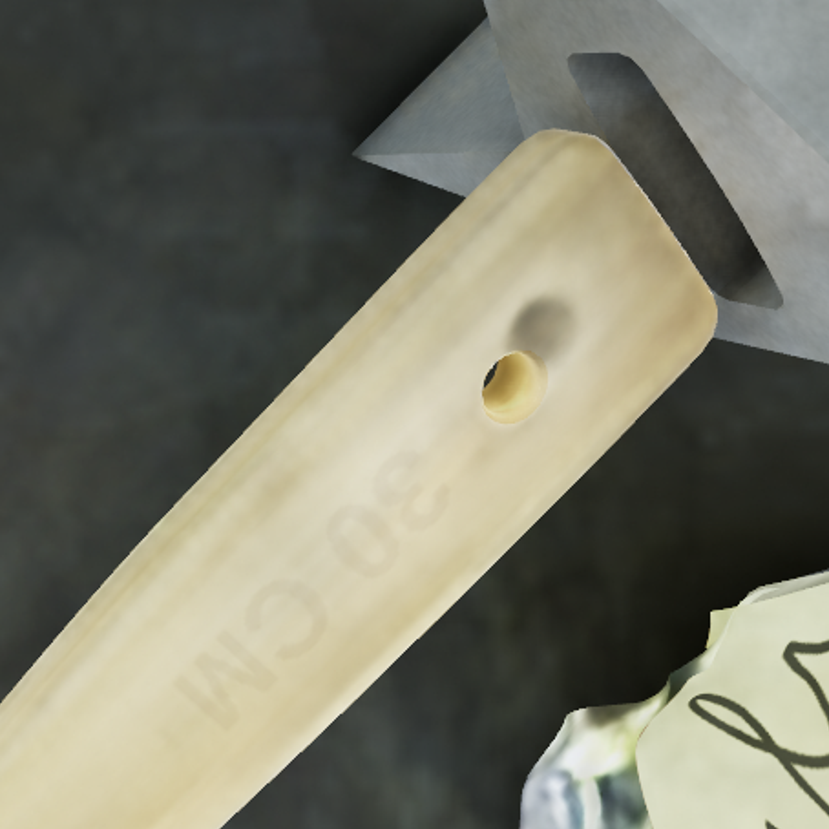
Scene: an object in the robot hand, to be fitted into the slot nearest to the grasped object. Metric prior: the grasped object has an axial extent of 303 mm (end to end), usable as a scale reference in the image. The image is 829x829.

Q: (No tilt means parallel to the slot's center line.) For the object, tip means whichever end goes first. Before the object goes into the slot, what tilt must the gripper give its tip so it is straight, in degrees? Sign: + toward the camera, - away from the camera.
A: -4°
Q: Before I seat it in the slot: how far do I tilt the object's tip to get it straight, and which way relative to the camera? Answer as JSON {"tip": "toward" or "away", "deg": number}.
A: {"tip": "away", "deg": 4}
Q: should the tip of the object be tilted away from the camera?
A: yes
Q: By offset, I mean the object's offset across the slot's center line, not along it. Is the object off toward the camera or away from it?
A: away
